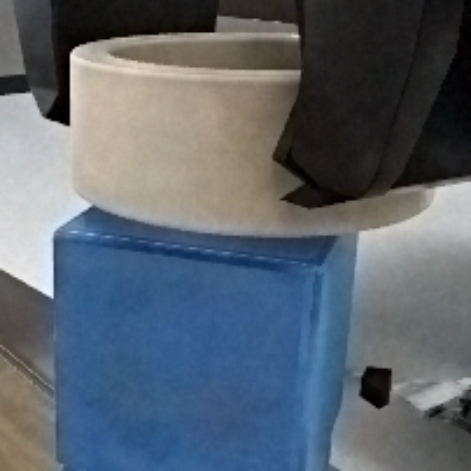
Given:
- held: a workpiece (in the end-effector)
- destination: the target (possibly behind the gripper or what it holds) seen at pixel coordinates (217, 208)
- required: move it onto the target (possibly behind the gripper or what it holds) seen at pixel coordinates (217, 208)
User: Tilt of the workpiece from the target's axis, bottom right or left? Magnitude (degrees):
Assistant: 0.0 deg
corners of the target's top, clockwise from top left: [47, 229], [143, 166], [366, 189], [322, 267]
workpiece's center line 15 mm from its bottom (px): [254, 52]
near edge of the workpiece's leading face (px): [246, 238]
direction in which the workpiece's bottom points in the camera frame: [0.00, 0.95, 0.32]
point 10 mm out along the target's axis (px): [221, 123]
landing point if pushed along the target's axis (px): [245, 208]
